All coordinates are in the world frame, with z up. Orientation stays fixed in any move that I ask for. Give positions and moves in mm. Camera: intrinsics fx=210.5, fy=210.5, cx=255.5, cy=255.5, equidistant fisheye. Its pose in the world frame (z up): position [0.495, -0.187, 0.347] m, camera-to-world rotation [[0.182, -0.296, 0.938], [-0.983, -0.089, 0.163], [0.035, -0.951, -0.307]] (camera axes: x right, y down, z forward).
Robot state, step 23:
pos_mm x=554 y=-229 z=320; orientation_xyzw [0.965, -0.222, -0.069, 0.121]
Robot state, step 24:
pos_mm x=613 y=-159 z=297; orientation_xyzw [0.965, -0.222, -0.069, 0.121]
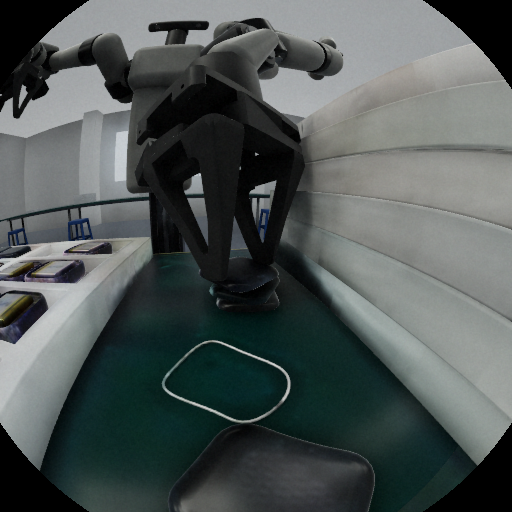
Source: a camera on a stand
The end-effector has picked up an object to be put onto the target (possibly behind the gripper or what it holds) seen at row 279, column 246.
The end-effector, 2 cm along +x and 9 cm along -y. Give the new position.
x=633 y=-249 z=297
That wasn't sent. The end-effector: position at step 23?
x=554 y=-229 z=320
